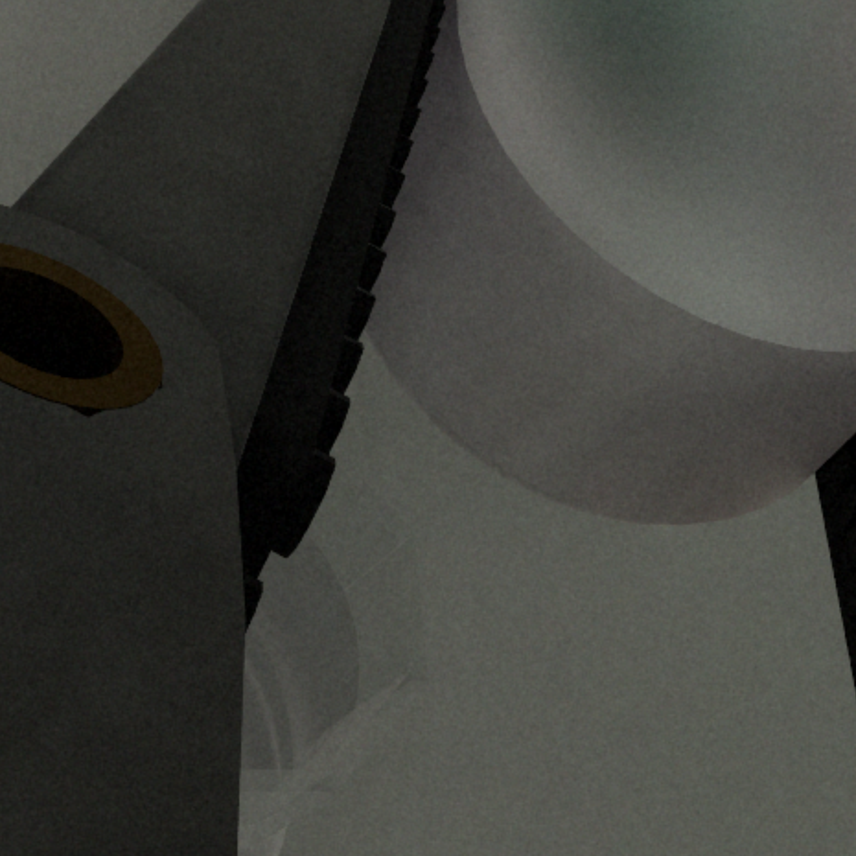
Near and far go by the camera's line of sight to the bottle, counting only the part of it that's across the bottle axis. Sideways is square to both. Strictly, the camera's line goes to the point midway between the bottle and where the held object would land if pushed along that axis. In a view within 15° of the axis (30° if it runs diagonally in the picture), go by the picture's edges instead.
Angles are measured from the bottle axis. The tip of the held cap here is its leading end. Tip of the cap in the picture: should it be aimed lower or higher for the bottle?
higher
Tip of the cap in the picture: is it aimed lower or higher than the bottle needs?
lower
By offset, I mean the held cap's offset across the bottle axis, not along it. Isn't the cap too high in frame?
Yes
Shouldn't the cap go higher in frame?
No
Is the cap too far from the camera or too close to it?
Too far from the camera, by 9 mm.
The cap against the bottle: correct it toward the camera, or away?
toward the camera
